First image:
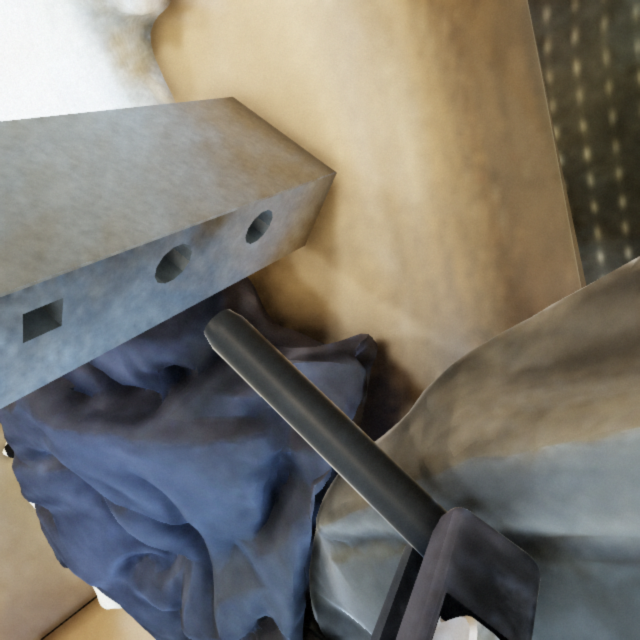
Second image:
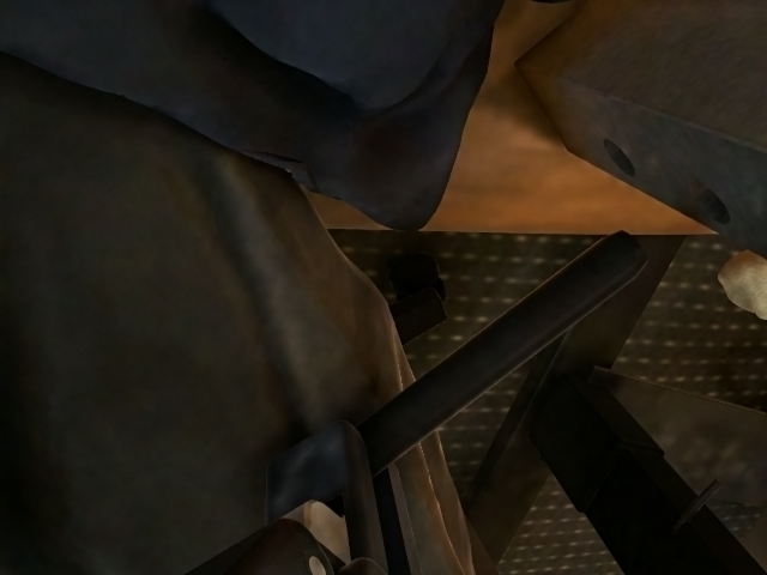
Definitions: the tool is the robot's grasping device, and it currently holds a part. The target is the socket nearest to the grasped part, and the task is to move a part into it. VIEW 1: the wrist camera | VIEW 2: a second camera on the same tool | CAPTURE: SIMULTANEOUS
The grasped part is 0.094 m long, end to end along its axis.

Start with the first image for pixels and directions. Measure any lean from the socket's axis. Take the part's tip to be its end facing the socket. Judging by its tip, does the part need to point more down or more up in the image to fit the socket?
down
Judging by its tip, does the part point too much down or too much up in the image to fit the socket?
up
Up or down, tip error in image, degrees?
Up 4°
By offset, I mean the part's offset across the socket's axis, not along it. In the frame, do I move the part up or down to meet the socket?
up
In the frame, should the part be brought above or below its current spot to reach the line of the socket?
Above
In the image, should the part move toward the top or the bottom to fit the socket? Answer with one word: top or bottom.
top
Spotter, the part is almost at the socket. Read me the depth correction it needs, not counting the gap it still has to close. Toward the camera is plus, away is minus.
+2 mm
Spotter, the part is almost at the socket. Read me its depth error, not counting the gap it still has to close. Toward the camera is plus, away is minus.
-2 mm
